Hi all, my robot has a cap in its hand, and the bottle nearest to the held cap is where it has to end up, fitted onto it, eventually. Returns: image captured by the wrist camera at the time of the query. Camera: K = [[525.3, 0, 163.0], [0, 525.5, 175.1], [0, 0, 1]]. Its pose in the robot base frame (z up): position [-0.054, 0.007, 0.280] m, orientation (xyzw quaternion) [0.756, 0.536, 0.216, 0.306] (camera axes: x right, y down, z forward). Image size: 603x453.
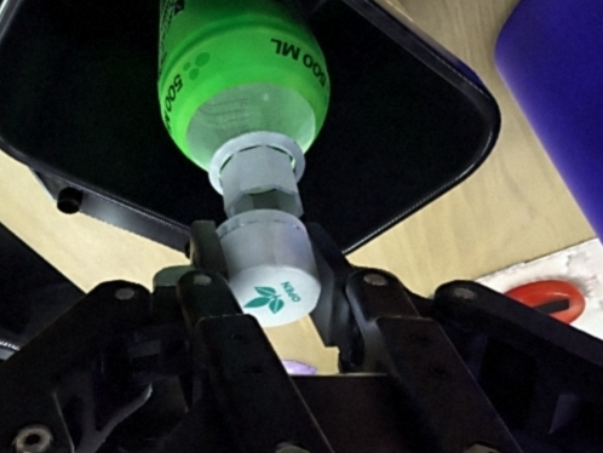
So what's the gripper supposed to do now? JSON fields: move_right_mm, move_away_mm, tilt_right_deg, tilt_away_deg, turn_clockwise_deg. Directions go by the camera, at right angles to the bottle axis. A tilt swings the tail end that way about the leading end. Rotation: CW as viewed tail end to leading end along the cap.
{"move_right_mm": 3.4, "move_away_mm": -4.8, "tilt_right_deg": -1, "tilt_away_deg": 2, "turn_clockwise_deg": 0}
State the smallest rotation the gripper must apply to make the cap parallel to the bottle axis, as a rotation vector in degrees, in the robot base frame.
[1, 2, 0]
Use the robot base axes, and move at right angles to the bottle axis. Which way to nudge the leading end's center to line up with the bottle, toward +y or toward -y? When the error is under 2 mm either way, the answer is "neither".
+y
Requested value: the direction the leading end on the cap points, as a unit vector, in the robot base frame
[0.03, -0.02, -1.00]
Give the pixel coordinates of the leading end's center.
(258, 242)
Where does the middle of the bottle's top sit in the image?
(264, 211)
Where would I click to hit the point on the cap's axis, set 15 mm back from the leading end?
(265, 282)
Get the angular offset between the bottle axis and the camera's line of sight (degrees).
48.8
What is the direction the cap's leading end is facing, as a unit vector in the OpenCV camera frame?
[-0.01, -0.67, 0.75]
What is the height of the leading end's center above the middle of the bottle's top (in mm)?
7.7
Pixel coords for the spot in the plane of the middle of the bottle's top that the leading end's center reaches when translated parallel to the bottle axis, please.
(255, 223)
